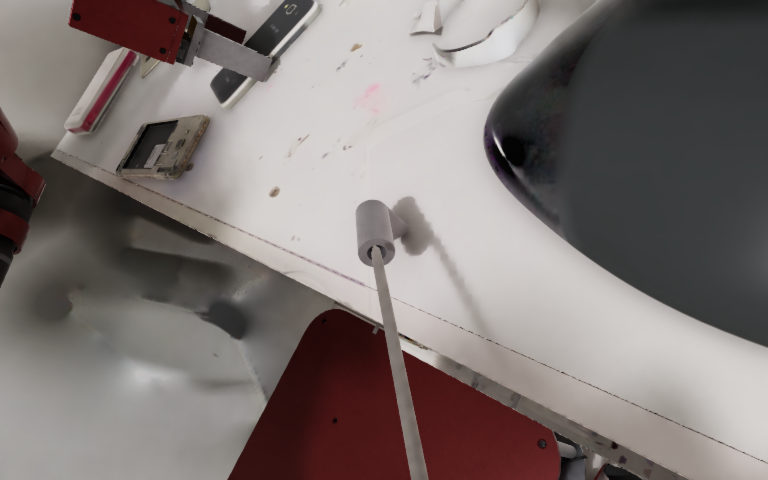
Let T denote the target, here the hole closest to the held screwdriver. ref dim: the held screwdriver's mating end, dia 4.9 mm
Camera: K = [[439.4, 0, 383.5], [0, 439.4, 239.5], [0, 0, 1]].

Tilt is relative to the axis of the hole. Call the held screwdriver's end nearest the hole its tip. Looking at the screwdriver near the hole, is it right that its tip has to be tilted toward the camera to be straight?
No

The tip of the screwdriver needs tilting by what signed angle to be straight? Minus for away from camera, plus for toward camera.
-3.3°

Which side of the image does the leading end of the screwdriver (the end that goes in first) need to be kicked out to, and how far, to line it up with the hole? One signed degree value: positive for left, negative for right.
-2.7°

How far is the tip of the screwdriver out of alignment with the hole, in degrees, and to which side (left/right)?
2.7 degrees, left

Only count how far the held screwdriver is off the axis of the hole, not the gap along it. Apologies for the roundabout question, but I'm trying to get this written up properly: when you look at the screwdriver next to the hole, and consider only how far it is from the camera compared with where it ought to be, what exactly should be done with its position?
Move it farther from the camera
